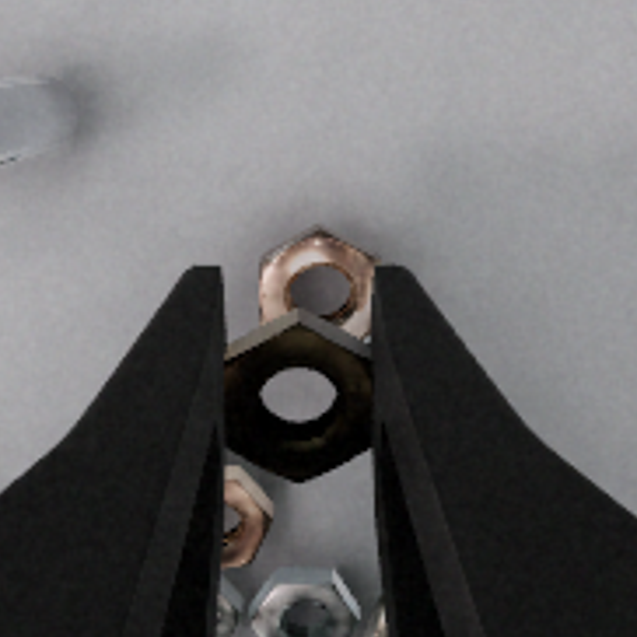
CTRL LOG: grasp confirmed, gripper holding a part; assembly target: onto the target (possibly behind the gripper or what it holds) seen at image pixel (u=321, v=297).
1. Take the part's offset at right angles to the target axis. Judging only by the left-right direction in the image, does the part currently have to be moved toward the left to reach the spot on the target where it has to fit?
No
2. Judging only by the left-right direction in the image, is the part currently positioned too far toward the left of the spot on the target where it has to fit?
Yes
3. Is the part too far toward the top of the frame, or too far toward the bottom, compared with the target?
Too far toward the bottom
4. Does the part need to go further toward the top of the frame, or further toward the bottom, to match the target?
Further toward the top
